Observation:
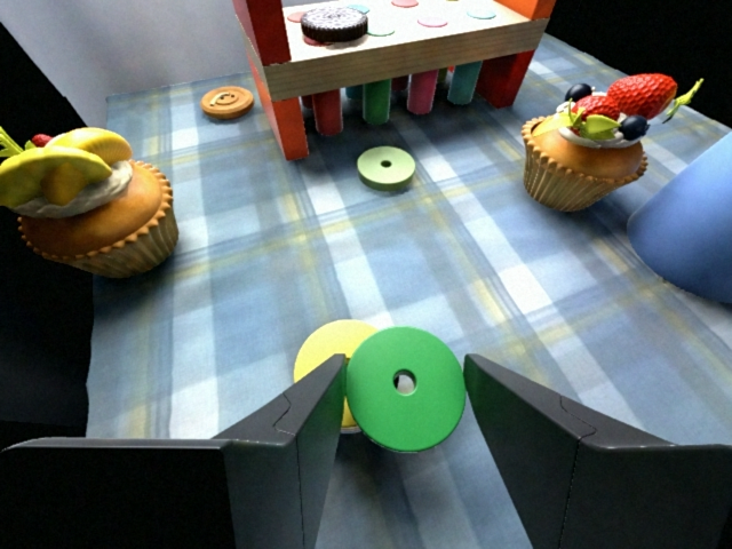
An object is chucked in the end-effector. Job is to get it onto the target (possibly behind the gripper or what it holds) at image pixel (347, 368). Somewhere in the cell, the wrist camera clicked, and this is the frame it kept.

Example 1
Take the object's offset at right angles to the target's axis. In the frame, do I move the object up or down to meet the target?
up
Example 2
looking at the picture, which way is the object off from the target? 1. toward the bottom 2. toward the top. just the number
1
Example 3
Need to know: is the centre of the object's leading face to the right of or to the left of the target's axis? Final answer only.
Right
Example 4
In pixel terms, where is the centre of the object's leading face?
(402, 386)
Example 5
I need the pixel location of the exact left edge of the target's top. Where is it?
(293, 368)
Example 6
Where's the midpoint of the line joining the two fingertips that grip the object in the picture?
(400, 367)
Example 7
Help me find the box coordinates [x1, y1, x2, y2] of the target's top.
[293, 319, 400, 427]
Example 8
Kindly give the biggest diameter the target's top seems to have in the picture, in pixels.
109 px
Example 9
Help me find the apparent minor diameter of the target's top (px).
104 px
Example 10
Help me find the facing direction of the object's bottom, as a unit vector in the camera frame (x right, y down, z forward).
[0.02, 0.54, 0.84]
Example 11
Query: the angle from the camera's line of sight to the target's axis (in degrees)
16°
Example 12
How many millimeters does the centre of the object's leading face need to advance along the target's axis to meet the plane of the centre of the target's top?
5.4 mm
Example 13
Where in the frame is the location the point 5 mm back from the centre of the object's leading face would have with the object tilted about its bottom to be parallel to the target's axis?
(404, 383)
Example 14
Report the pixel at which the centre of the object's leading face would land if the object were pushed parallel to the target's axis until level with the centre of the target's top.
(401, 389)
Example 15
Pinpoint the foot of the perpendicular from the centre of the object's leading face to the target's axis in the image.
(346, 364)
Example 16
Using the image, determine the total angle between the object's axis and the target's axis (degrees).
1°
